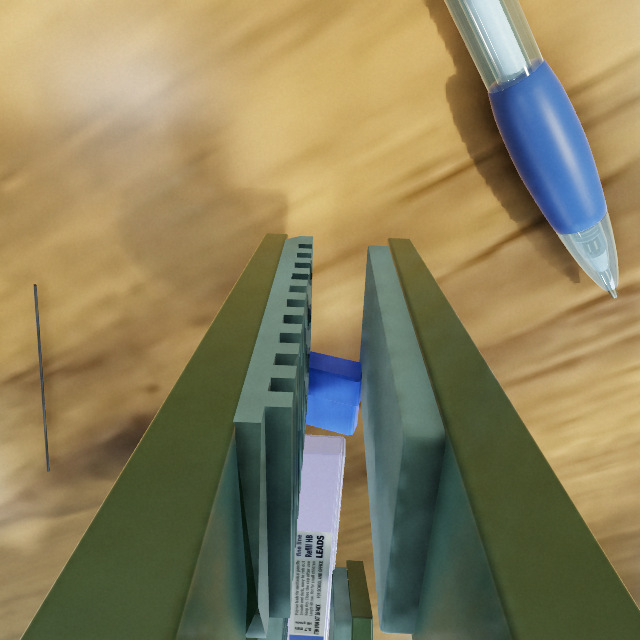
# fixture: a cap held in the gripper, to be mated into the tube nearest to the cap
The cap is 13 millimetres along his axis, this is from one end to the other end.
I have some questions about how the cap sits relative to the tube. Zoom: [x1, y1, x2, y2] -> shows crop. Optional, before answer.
[240, 350, 380, 490]
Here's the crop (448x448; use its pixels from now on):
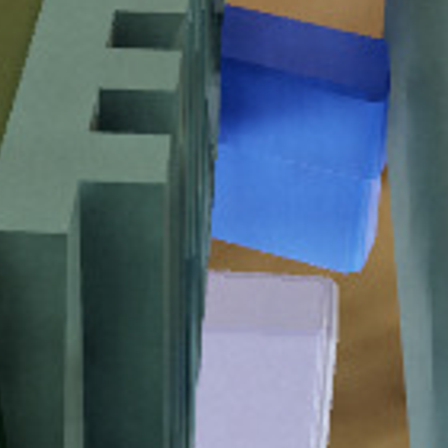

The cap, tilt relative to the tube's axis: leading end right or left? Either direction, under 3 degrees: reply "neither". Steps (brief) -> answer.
Leading end at (284,235)
10 mm back along its center line: (291,88)
If it were straight, that would be at (293,89)
The difference has a component of 2.0 px left
At about 20.01 px/mm, that's 2.0 / 20.01 = 0.1 mm
Its back end leans asin(0.1 / 10) = 1° that way, so its leading end points right
Answer: neither

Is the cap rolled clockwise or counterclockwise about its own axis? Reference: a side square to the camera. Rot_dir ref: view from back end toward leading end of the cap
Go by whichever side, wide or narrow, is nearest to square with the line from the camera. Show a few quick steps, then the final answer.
Across its leading end, its midline runs from (203,213) to (368,257)
Square to the camera, that would run from (197,231) to (372,240)
So it's rolled about 17° clockwise
Answer: Clockwise

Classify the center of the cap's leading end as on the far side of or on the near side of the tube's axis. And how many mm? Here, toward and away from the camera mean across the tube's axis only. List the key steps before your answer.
Leading end at (284,235), tube at (241,302)
Gap along the axis ≈ 5.7 mm
Pushed straight in, it lands at (280,311)
Its miss has a component of 6.6 px to the near side
Scale that way ≈ 13.52 px/mm
Offset = 6.6 / 13.52 = 0.5 mm
Answer: Near side, 0.5 mm

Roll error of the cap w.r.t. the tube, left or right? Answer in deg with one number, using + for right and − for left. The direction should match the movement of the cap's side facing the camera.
-17

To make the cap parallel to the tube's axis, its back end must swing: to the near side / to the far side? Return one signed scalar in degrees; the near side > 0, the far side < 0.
+1

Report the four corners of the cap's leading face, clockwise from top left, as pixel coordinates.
(214,193), (377,235), (359,280), (191,235)

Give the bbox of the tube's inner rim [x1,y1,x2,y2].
[153, 273, 327, 332]

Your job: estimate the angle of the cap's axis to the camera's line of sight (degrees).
46 degrees

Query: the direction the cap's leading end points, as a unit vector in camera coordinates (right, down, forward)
[-0.03, 0.84, 0.54]
